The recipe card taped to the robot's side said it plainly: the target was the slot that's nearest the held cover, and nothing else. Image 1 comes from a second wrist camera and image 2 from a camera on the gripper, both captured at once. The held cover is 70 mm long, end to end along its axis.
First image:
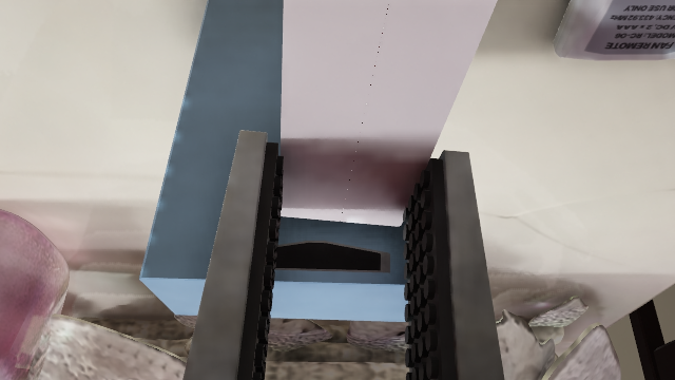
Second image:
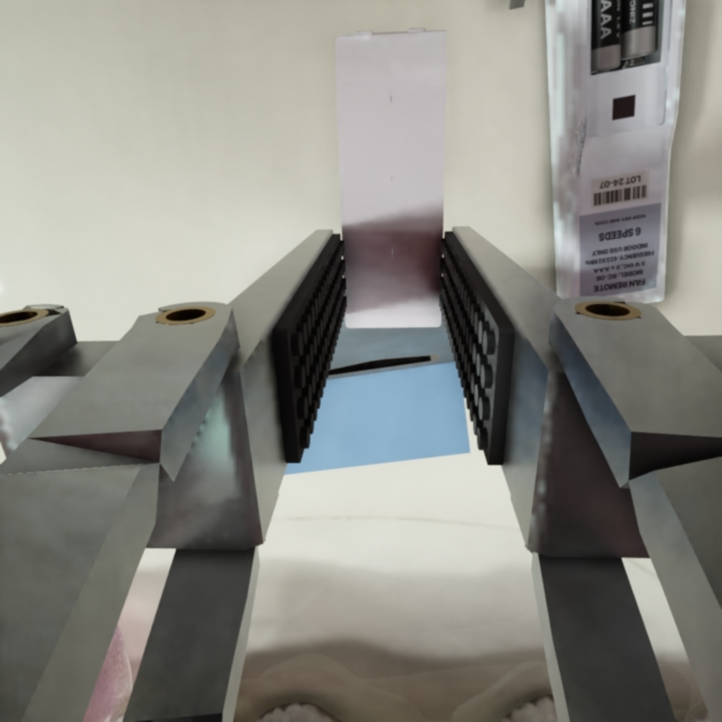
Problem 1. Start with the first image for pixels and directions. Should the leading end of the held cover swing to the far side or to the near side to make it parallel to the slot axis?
far side
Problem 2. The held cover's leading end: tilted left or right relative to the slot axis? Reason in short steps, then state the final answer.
Leading end at (340,217)
50 mm back along its center line: (381,20)
If it were straight, that would be at (324,37)
The difference has a component of 60.6 px right
At about 7.71 px/mm, that's 60.6 / 7.71 = 7.9 mm
Its rear end leans asin(7.9 / 50) = 9° that way, so its leading end points left
Answer: left
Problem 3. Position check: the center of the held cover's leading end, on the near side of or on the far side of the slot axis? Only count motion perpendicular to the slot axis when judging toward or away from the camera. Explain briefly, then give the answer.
The first image: leading end at (340,217), slot at (316,255)
The second image: leading end at (393,326), slot at (377,364)
Let g be the gap along the axis, d the offset away from the first image's camera, and s the offset to the right in the first image
s ≈ 6.2 mm
In the first image it looks 6.7 mm out along the axis: 0.4 g + 0.91 d - 0.06 s = 6.7
In the second image it looks 9.1 mm out along the axis: 0.93 g + 0.36 d + 0.03 s = 9.1
Solving: g = 7.9 mm, d = 4.3 mm
Answer: far side
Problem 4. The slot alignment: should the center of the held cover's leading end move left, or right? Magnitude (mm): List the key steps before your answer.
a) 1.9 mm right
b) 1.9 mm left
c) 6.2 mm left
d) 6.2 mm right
Leading end at (340,217), slot at (316,255)
Gap along the axis ≈ 7.9 mm
Pushed straight in, it lands at (341,233)
Its miss has a component of 28.3 px right
Scale that way ≈ 4.56 px/mm
Offset = 28.3 / 4.56 = 6.2 mm
Answer: c
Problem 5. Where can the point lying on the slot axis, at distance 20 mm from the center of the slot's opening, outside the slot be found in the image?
(307,212)
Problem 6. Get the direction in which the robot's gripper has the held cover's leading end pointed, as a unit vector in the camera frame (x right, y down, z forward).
[-0.10, 0.56, 0.82]
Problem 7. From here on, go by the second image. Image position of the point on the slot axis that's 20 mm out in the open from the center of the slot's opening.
(364,291)
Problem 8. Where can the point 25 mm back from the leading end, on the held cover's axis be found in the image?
(392,230)
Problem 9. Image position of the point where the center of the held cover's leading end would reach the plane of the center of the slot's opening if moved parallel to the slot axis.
(397,354)
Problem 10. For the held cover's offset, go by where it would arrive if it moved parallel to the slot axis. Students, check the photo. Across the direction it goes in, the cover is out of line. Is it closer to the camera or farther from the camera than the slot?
Farther
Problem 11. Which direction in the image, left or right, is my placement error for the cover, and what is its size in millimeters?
Right, 5.7 mm
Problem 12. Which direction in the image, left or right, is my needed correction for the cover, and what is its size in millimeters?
Left, 5.7 mm
